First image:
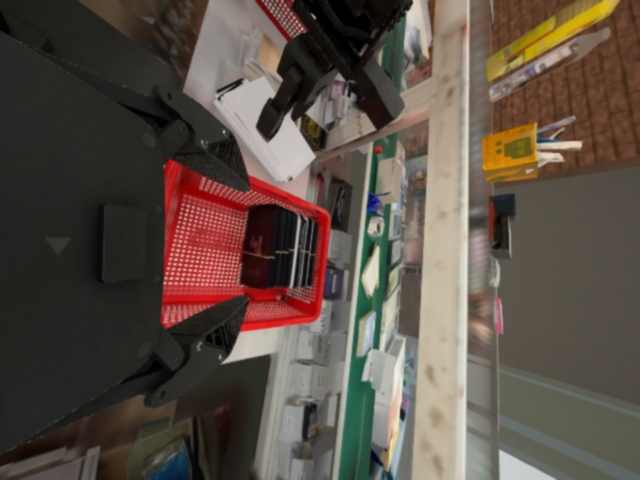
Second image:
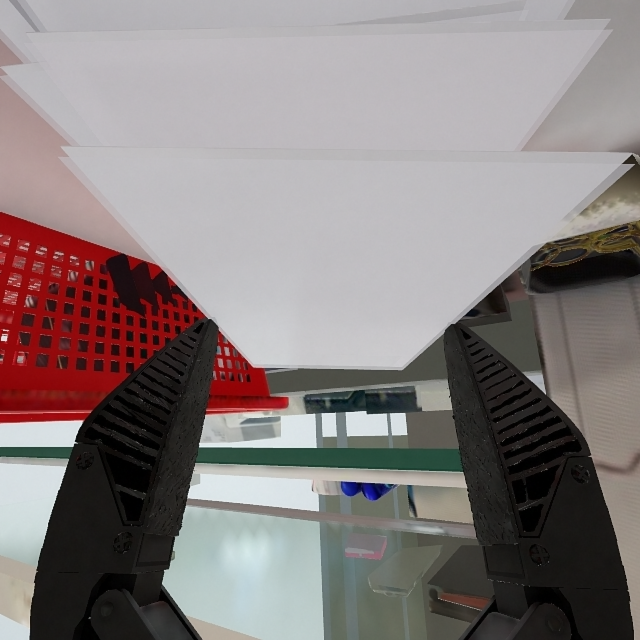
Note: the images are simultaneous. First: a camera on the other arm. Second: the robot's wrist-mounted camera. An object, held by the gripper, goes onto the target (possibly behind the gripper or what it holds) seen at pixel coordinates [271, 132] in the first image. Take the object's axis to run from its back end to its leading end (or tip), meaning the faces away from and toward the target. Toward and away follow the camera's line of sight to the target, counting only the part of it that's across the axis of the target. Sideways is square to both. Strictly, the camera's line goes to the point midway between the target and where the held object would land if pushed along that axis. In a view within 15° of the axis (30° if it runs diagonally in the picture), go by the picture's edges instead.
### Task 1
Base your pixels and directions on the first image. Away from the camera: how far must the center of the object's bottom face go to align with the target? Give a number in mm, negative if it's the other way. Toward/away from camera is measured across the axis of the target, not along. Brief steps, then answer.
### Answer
The first image: leading end at (279,130), target at (271,132)
The second image: leading end at (331,320), target at (318,265)
Let g be the gap along the axis, d the offset away from the first image's camera, and s the offset downward in the first image
s ≈ 5.7 mm
In the first image it looks 16.3 mm out along the axis: 0.67 g + 0.74 d - 0.01 s = 16.3
In the second image it looks 20.7 mm out along the axis: 0.92 g + 0.01 d + 0.38 s = 20.7
Solving: g = 20.1 mm, d = 3.9 mm
Final answer: -3.9
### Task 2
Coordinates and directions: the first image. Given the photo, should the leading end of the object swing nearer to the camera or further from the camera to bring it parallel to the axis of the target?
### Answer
nearer
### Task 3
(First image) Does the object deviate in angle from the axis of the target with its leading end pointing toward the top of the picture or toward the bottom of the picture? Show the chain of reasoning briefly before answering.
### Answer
Leading end at (279,130)
10 mm back along its center line: (282,128)
If it were straight, that would be at (282,128)
The difference has a component of 0.3 px toward the top of the picture
At about 0.58 px/mm, that's 0.3 / 0.58 = 0.5 mm
Its back end leans asin(0.5 / 10) = 3° that way, so its leading end points toward the bottom of the picture
Final answer: down
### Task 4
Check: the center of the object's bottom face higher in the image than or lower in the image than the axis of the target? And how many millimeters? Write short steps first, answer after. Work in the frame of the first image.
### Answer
Leading end at (279,130), target at (271,132)
Gap along the axis ≈ 20.1 mm
Pushed straight on, it lands at (273,134)
Its miss has a component of 3.2 px toward the bottom of the picture
Scale that way ≈ 0.56 px/mm
Offset = 3.2 / 0.56 = 5.7 mm
Final answer: 5.7 mm lower
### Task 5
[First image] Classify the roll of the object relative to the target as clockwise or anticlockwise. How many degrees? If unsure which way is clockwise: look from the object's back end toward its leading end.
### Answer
1° anticlockwise
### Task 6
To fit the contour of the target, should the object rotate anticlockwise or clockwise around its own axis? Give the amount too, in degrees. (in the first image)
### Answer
1° clockwise
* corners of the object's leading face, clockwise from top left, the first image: (230,93), (263,76), (315,157), (293,179)
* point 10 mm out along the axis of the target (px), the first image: (273,130)
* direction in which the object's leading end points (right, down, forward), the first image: [-0.65, 0.02, 0.76]
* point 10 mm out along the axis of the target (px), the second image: (320,290)
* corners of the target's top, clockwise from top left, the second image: (19,41), (617,27), (391,319), (243,325)
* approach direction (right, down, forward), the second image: [-0.04, -0.97, 0.25]
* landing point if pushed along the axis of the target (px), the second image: (328,270)
